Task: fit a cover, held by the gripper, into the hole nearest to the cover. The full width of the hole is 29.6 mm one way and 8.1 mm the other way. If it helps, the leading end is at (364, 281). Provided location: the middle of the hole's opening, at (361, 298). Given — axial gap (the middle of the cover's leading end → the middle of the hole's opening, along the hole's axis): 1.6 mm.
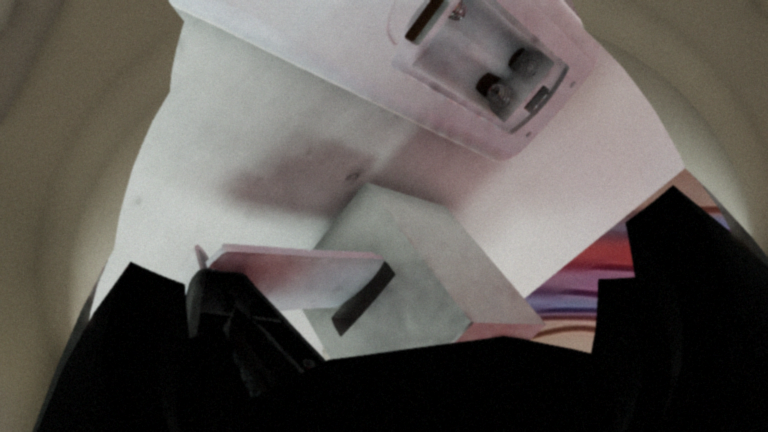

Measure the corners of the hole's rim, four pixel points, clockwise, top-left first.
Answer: (383, 257), (396, 275), (341, 338), (329, 319)
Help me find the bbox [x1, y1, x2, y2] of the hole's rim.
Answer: [329, 257, 396, 338]
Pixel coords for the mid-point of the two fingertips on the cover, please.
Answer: (217, 292)
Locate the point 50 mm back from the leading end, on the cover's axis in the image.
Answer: (234, 280)
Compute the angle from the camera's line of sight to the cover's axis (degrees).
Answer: 41°
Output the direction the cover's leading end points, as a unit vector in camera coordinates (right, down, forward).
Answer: [0.63, 0.09, 0.77]
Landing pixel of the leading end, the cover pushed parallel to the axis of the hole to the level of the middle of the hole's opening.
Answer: (368, 281)
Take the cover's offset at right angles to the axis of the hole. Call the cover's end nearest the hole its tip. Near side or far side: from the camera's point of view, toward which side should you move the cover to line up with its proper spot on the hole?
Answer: Far side
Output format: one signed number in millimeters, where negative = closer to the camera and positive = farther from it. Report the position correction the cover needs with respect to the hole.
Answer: 2.0
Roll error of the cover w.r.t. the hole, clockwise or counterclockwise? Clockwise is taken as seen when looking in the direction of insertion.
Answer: Clockwise
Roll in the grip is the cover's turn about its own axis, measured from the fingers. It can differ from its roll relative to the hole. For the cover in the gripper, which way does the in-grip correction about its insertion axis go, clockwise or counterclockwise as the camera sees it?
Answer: counterclockwise
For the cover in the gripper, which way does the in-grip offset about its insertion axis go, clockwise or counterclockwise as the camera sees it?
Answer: clockwise
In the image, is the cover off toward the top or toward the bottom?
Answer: Top
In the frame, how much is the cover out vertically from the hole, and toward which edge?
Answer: 5.4 mm, toward the top edge
